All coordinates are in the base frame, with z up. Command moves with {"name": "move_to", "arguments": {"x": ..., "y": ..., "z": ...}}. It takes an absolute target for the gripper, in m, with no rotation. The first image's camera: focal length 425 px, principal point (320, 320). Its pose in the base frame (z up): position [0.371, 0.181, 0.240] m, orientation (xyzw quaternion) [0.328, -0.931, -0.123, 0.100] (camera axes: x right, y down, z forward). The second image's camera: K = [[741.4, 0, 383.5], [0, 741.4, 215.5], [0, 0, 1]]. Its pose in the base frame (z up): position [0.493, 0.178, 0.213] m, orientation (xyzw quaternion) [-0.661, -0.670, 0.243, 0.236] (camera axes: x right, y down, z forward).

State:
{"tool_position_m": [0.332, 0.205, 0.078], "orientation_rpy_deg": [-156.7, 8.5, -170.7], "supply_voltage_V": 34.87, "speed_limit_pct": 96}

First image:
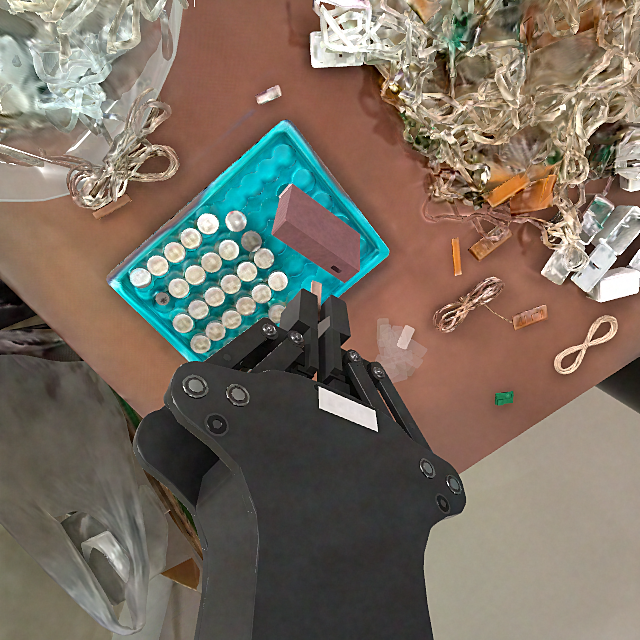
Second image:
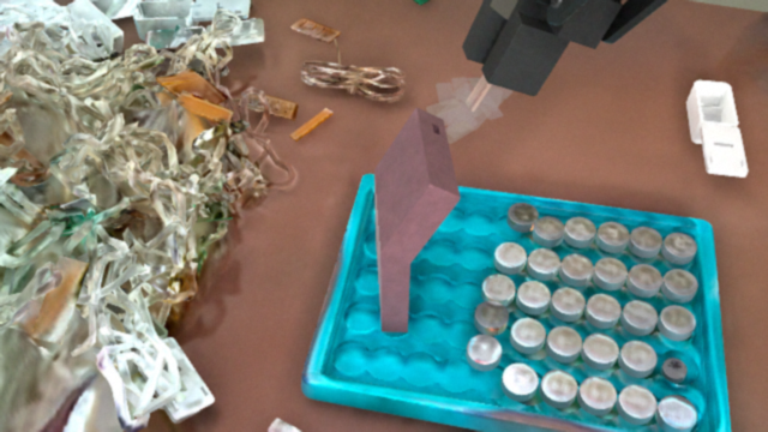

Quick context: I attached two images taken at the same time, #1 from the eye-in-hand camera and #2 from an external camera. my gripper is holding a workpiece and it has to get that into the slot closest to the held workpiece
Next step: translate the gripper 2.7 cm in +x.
{"name": "move_to", "arguments": {"x": 0.359, "y": 0.205, "z": 0.078}}
